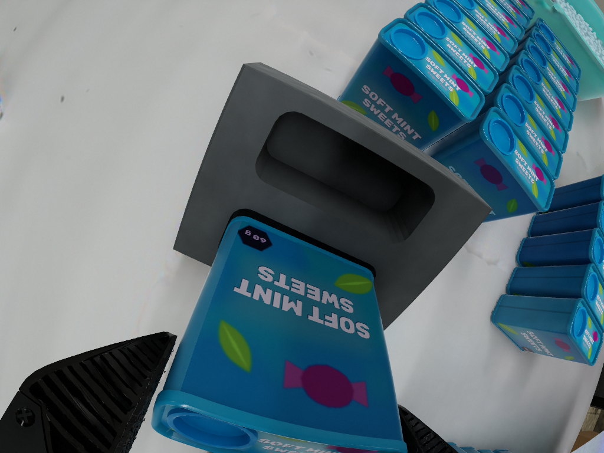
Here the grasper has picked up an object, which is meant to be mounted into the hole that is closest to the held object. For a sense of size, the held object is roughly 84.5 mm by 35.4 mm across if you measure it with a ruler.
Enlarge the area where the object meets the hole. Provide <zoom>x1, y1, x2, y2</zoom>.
<zoom>100, 123, 430, 453</zoom>
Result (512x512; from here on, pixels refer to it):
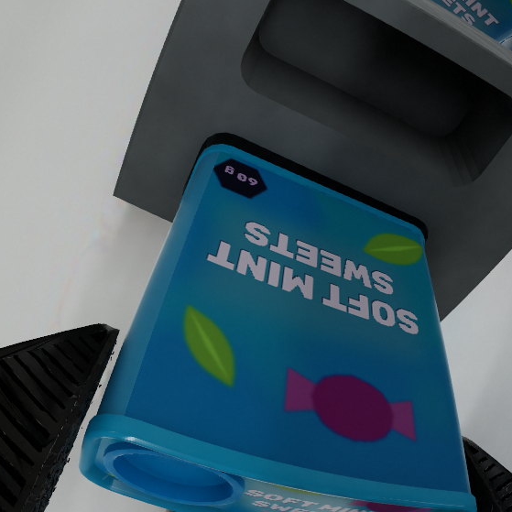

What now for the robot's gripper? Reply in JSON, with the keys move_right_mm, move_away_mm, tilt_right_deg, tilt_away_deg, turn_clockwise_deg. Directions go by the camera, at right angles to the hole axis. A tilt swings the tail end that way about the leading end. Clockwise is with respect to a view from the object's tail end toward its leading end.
{"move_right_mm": 0.7, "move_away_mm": -1.9, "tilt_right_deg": -1, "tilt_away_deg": 1, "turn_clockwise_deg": 1}

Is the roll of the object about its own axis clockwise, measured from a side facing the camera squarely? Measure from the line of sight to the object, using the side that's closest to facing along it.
yes
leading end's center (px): (304, 225)
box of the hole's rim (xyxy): [175, 123, 438, 291]
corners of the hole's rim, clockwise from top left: (211, 123), (438, 227), (383, 291), (175, 205)
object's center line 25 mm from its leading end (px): (300, 275)
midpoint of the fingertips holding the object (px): (293, 362)
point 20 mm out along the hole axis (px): (303, 256)
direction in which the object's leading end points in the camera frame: [0.03, -0.50, 0.86]
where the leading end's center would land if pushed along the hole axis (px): (304, 222)
